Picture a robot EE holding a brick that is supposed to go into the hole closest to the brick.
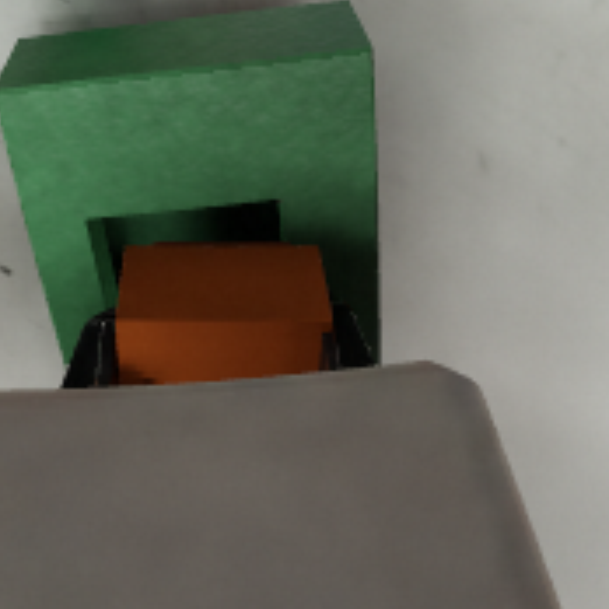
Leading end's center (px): (220, 300)
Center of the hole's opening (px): (194, 287)
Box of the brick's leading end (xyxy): [142, 239, 299, 354]
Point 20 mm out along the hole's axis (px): (194, 361)
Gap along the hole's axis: 4 mm
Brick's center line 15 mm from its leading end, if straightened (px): (222, 357)
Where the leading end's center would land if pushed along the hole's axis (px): (219, 288)
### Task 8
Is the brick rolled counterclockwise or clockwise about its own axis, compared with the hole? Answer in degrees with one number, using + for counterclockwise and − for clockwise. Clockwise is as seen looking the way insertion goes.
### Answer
-7.2
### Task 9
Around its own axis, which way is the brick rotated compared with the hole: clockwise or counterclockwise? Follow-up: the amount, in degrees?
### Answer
7.2° clockwise
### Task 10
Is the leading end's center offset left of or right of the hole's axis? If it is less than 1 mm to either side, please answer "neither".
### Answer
Right
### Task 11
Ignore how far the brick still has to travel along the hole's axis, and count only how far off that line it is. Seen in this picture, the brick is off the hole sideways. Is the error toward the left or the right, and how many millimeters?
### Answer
Toward the right, 5 mm
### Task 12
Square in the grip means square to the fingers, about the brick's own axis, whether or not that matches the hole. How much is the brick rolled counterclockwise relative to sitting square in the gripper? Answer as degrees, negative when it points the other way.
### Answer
-5.4
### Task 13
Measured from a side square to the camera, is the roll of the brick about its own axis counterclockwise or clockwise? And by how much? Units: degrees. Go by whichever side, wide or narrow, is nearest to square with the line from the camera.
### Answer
2.0° clockwise
